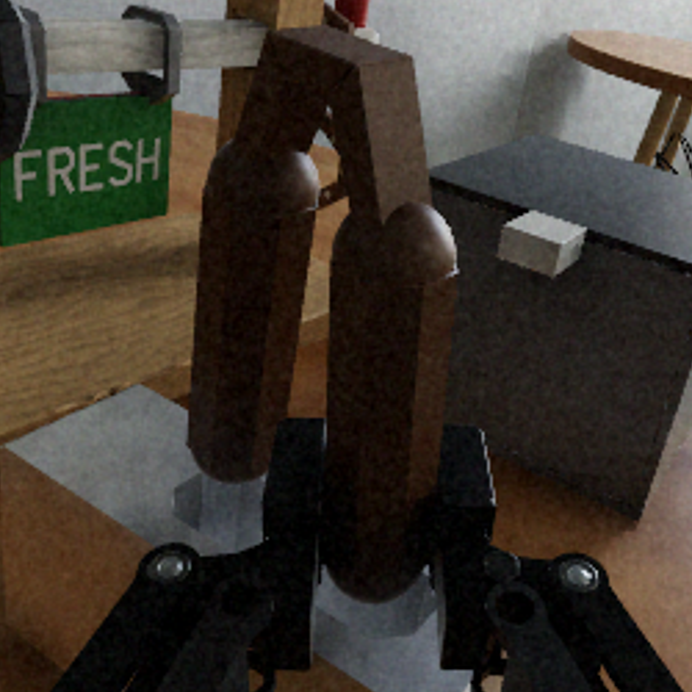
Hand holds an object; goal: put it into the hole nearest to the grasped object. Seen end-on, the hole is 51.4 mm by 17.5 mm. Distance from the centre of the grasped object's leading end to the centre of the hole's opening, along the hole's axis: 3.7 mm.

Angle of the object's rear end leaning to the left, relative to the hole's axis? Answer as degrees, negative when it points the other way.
2
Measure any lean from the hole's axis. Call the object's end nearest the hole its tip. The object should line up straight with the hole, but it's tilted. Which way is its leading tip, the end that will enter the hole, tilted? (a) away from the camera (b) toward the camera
a
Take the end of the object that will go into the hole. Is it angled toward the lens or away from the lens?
Away from the lens
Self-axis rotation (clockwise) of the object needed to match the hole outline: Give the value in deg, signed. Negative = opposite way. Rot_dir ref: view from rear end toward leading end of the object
-9
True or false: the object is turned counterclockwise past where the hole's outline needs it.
False
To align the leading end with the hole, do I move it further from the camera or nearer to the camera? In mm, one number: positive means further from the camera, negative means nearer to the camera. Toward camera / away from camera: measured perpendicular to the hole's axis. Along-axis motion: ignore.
0
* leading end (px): (298, 526)
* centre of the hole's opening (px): (298, 545)
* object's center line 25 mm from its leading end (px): (308, 407)
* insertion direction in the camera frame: [-0.17, 0.90, 0.40]
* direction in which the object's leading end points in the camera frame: [-0.14, 0.87, 0.48]
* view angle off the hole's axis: 48°
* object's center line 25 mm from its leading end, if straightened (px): (315, 400)
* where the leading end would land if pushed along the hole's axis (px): (296, 543)
